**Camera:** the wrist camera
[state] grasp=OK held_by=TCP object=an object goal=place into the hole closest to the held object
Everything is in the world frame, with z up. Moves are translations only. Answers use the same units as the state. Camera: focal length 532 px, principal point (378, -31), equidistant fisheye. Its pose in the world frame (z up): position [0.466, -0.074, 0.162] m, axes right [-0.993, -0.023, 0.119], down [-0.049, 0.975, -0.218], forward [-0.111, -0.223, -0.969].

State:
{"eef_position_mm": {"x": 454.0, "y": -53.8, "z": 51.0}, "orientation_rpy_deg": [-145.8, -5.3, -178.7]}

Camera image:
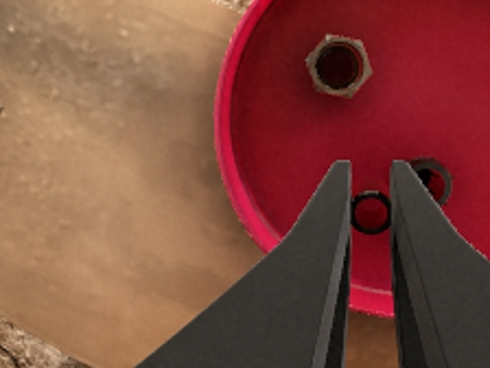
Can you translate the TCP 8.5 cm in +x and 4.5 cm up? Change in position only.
{"x": 85.0, "y": 0.0, "z": 45.0}
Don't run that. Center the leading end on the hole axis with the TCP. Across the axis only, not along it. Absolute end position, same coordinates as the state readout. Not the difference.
{"x": 436.7, "y": -52.5, "z": 51.0}
